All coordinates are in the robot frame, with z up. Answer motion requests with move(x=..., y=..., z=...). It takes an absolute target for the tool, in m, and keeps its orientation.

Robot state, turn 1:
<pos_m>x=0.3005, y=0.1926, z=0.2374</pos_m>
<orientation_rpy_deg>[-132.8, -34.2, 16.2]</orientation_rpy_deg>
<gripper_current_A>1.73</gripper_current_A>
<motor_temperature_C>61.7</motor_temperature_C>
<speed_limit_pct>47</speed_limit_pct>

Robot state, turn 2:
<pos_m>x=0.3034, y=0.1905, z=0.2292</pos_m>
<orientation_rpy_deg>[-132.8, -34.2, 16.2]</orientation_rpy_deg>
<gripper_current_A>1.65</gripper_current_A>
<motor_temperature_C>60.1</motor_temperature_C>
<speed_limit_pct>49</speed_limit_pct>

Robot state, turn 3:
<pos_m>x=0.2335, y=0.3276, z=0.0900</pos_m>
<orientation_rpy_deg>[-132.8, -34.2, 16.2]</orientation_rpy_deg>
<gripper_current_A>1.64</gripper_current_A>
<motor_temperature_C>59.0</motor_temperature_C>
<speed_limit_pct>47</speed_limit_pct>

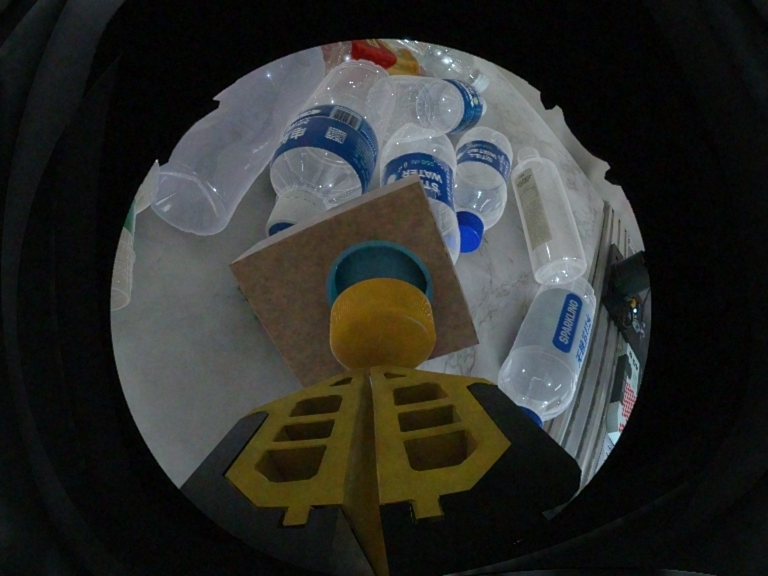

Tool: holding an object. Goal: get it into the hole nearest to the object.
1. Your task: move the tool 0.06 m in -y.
move(x=0.2335, y=0.2676, z=0.0900)

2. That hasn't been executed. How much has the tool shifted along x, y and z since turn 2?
x=-0.0699, y=0.1371, z=-0.1392
